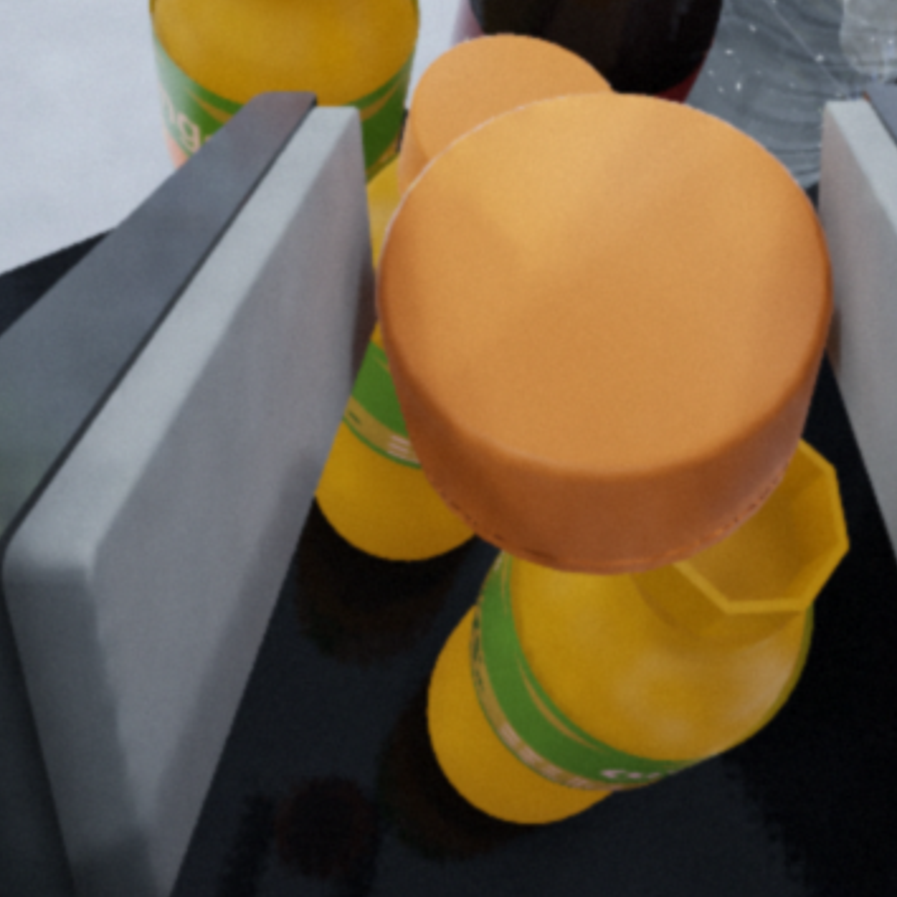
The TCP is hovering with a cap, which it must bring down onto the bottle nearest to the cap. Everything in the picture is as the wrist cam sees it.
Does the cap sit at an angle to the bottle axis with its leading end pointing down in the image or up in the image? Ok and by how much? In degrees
4° down
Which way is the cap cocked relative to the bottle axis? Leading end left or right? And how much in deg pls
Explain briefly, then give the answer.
Leading end at (606, 375)
10 mm back along its center line: (606, 313)
If it were straight, that would be at (638, 323)
The difference has a component of 31.7 px left
At about 13.12 px/mm, that's 31.7 / 13.12 = 2.4 mm
Its tail end leans asin(2.4 / 10) = 14° that way, so its leading end points right
Answer: 14° right
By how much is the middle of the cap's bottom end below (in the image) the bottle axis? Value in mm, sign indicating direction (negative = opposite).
8.1
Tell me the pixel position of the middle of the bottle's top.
(751, 509)
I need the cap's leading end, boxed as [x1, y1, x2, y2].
[405, 211, 805, 576]
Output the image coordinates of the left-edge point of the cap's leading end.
(405, 376)
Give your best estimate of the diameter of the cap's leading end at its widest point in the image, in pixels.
401
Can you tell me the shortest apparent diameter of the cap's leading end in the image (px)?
363
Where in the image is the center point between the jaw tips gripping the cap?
(594, 211)
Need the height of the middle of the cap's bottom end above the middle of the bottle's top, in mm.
54.2
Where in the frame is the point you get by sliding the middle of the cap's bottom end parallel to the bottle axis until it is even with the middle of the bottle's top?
(496, 555)
